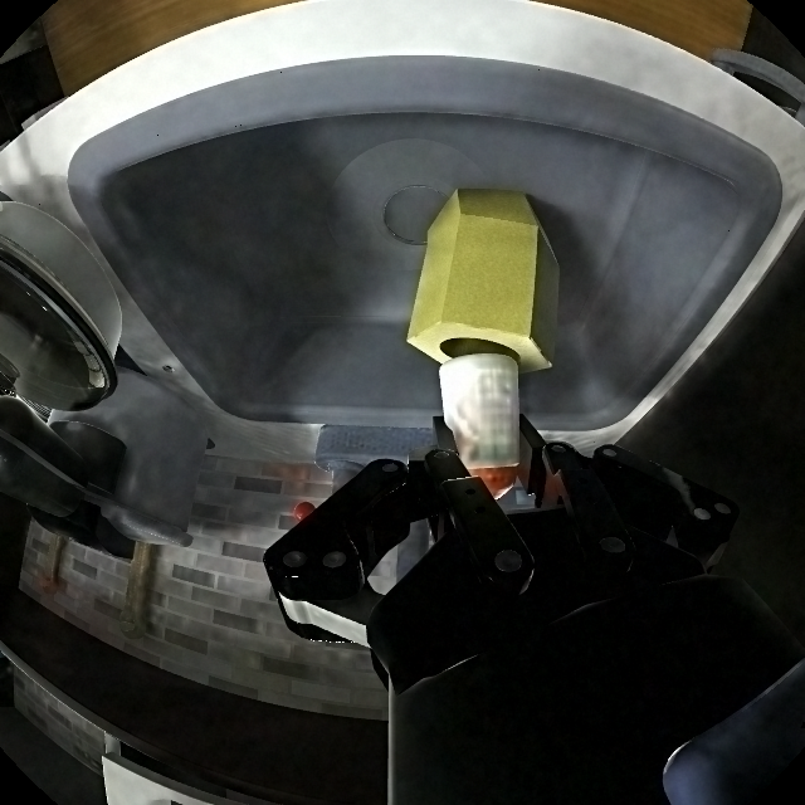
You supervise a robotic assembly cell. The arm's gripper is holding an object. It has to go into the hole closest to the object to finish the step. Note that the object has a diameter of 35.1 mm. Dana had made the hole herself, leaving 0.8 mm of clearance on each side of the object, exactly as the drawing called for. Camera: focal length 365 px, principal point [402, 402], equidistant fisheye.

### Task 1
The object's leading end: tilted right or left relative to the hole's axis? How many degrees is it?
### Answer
14° left

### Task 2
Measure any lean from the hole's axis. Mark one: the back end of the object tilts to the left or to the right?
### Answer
right

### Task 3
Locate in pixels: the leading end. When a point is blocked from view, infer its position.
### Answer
[477, 363]

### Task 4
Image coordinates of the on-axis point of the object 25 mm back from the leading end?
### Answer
[481, 418]

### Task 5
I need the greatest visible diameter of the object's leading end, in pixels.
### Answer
76

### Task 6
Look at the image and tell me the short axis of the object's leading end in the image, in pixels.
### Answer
21

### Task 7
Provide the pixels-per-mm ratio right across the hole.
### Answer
2.2

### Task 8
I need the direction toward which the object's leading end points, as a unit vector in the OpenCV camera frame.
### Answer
[-0.03, -0.98, 0.17]

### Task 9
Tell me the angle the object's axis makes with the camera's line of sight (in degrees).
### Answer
75

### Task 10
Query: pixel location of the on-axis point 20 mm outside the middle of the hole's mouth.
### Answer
[472, 397]

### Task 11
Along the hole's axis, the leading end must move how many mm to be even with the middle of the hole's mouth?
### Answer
4 mm

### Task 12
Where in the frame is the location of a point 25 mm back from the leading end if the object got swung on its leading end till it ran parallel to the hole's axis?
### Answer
[468, 417]

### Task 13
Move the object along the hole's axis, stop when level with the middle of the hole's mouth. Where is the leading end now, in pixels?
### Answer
[479, 355]

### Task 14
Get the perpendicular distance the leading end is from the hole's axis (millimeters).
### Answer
2
